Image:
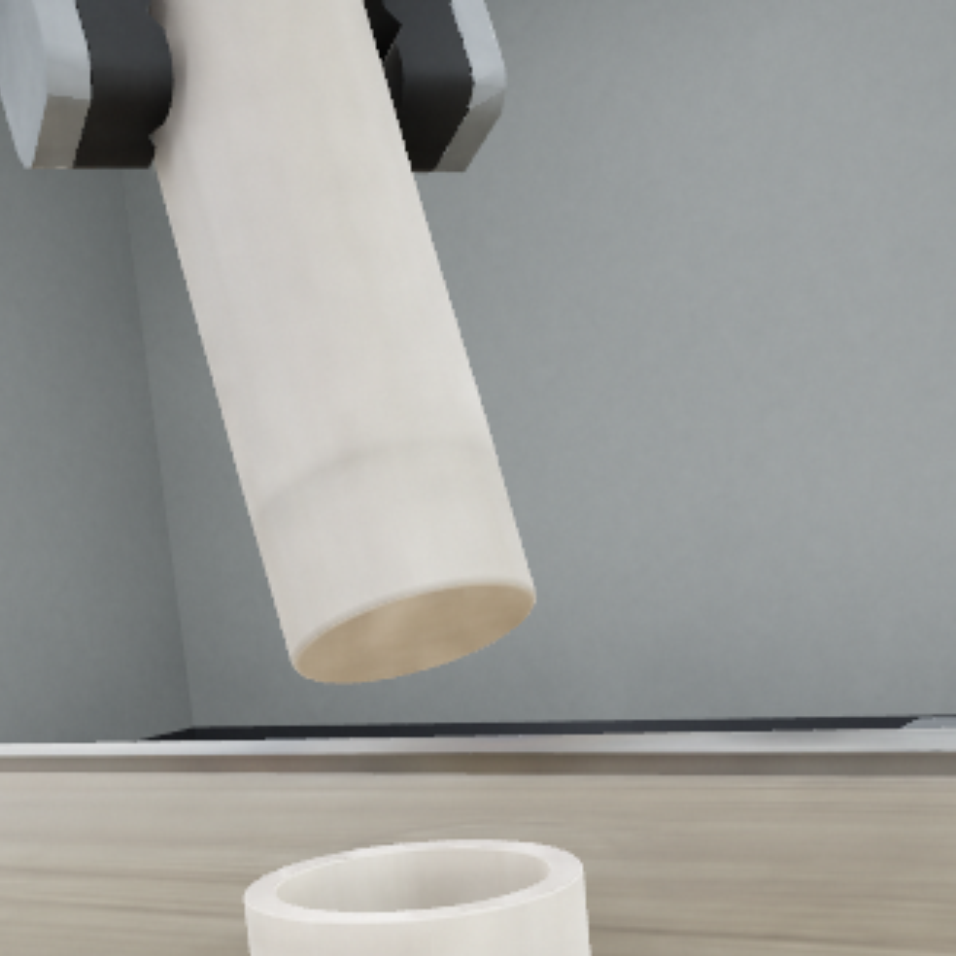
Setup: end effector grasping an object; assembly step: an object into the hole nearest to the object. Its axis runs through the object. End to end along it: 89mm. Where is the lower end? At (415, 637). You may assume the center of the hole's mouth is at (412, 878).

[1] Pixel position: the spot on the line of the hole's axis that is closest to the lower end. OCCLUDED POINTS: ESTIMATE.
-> (389, 641)

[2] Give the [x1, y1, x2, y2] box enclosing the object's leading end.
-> [293, 583, 537, 685]

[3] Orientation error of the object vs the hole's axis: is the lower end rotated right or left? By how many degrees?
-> right, 10.2°

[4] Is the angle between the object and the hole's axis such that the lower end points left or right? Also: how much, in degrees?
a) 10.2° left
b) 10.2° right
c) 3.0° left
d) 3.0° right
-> b

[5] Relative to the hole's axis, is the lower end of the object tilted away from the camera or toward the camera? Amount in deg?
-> toward, 20.8°

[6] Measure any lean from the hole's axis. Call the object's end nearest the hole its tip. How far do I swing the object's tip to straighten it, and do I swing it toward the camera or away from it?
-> 20.8°, away from the camera

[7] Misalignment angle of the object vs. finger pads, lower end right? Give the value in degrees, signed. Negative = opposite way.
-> -0.8

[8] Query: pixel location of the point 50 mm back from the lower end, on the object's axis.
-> (303, 243)

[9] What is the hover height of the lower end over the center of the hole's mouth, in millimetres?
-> 27.6 mm

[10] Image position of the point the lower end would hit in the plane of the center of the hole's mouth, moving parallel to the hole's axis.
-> (437, 871)
